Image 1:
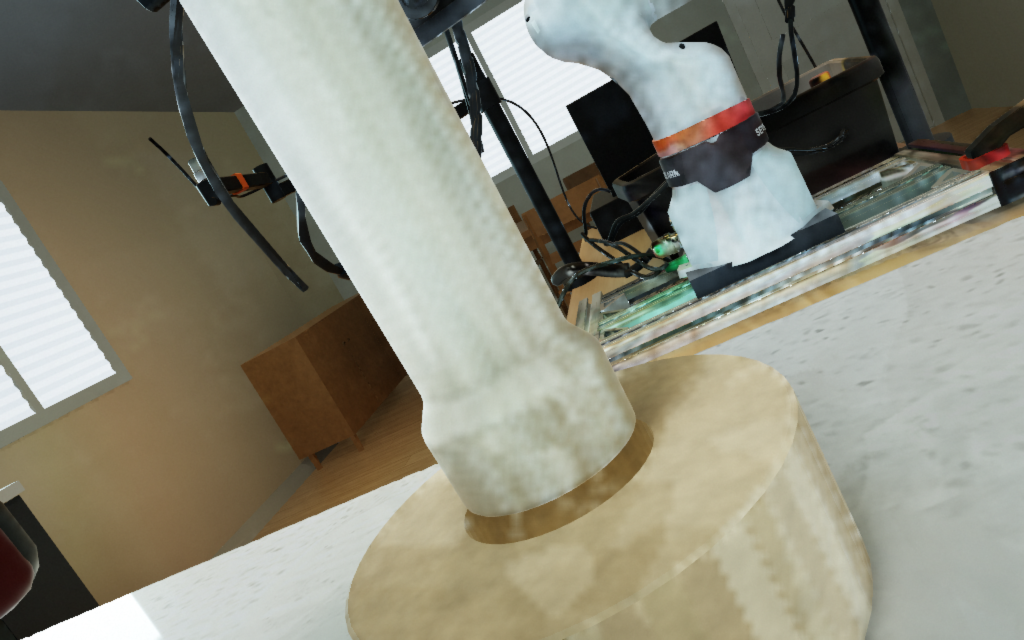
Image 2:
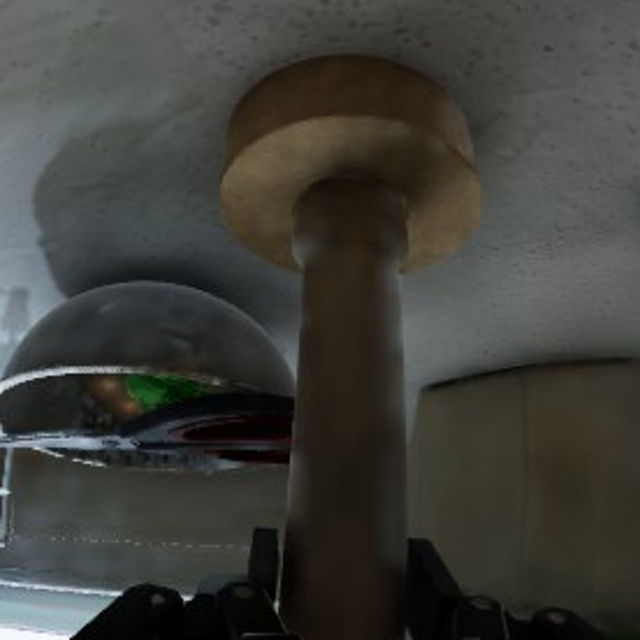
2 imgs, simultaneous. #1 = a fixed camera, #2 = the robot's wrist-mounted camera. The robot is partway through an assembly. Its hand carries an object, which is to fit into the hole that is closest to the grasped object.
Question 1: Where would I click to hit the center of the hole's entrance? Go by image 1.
[556, 475]
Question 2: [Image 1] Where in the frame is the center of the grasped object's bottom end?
[551, 461]
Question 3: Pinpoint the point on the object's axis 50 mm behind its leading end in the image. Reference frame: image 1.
[432, 249]
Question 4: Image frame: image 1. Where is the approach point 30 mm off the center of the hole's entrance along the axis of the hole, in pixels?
[486, 348]
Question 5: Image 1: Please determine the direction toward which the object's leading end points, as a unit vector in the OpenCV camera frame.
[0.48, 0.86, 0.16]
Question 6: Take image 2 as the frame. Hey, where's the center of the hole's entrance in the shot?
[351, 212]
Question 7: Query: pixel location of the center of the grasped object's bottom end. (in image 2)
[350, 211]
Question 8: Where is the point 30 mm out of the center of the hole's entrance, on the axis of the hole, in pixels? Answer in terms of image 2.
[353, 278]
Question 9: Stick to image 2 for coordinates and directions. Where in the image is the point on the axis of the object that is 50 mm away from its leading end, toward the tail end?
[351, 329]
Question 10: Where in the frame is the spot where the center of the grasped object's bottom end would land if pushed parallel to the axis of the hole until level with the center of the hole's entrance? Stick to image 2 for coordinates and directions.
[349, 207]
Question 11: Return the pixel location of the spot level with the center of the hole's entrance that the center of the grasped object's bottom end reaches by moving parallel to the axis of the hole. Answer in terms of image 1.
[555, 469]
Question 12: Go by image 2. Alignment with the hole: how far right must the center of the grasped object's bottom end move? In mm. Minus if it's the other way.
0.4
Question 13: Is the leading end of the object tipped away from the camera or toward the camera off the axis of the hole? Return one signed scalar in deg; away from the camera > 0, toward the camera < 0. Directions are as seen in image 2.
1
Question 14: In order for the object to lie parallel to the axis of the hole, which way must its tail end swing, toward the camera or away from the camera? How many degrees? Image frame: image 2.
away, 1 degree
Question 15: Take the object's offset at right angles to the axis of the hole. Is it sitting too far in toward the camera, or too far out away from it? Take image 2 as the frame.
Too far in toward the camera
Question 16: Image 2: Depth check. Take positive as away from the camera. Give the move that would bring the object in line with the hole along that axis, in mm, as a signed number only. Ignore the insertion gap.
+2.9
